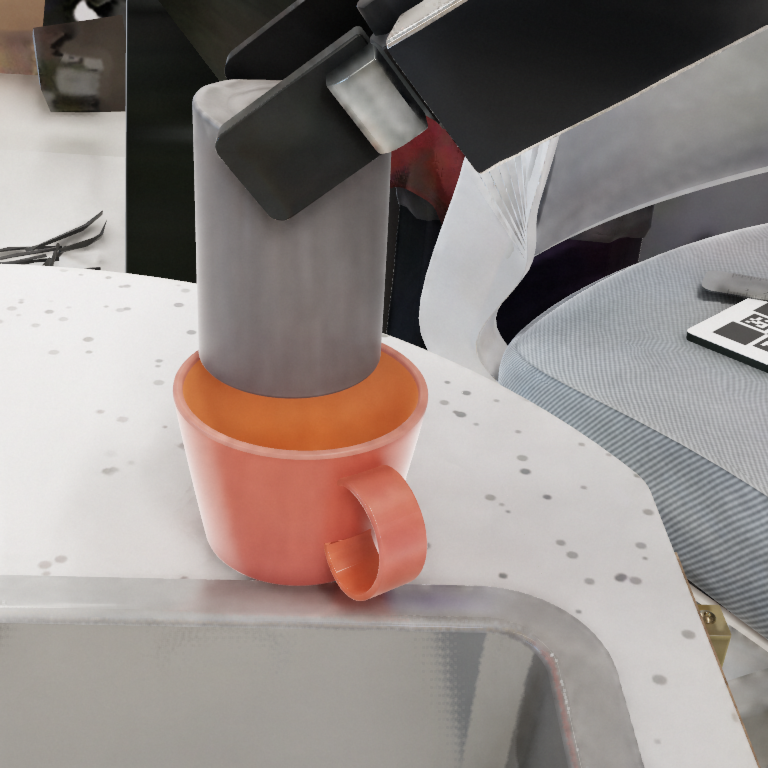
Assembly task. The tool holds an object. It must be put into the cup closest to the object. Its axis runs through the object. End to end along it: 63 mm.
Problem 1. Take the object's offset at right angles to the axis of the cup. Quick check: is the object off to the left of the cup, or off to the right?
It's off to the left.
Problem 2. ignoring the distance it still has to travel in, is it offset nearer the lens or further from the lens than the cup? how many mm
further from the lens, 14 mm
